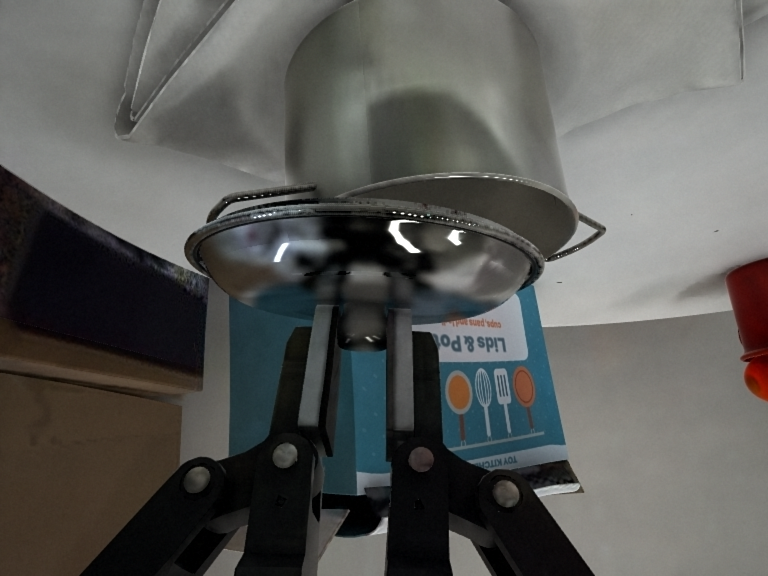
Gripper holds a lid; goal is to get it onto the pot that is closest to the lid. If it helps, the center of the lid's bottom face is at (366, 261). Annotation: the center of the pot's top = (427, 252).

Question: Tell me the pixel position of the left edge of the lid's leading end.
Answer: (213, 258)
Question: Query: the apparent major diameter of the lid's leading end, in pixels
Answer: 329 px
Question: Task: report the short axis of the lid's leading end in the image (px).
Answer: 97 px
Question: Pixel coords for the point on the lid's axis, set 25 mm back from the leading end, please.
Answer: (362, 347)
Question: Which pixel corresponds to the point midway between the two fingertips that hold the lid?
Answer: (364, 324)
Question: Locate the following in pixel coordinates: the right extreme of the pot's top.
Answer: (573, 239)
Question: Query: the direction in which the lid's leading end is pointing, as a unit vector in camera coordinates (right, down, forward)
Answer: [0.03, -0.97, 0.23]
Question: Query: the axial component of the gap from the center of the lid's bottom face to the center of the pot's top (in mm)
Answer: 7 mm
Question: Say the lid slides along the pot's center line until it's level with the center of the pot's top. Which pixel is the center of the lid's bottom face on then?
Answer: (365, 239)
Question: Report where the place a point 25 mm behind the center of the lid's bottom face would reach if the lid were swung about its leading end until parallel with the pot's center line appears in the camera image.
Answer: (371, 346)
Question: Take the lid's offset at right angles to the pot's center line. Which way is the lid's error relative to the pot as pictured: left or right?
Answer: Left
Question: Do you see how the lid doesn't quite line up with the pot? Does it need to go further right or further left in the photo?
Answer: It needs to go further right.
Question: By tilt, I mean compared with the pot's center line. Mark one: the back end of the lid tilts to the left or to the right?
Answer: left
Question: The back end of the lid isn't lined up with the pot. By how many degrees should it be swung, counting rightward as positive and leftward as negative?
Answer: +6°
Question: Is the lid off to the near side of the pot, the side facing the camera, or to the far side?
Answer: near
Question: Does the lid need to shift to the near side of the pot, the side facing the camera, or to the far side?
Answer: far
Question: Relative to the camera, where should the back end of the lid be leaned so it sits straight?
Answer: Toward the camera
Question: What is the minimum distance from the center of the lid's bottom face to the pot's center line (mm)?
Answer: 23 mm
